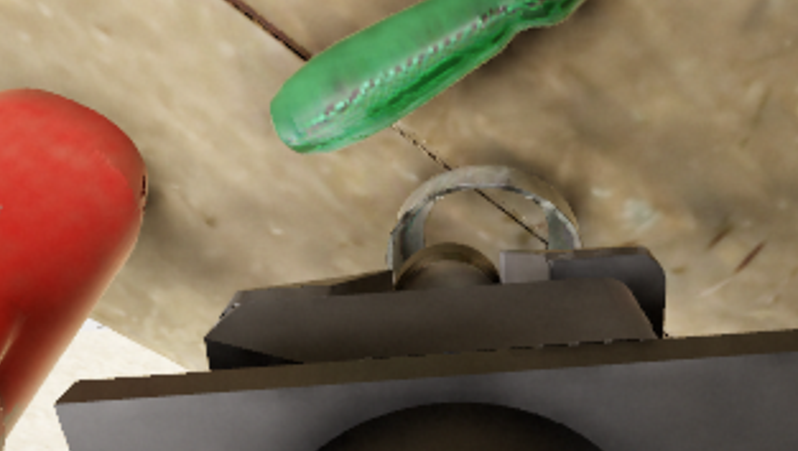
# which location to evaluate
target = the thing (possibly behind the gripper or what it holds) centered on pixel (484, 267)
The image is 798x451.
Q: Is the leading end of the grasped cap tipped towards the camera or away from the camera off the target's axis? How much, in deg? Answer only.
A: 18 deg away
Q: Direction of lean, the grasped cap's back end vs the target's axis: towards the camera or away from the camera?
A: Towards
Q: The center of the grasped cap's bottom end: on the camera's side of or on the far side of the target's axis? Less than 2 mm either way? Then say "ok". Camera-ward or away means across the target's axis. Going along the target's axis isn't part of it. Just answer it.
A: Camera's side
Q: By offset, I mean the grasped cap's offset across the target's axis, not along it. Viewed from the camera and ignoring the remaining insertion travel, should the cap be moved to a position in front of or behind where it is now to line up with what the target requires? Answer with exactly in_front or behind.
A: behind
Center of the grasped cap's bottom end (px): [448, 292]
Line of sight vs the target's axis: 40 deg
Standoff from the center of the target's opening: 0.018 m
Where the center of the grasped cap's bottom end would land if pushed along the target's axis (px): [452, 254]
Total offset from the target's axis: 0.011 m
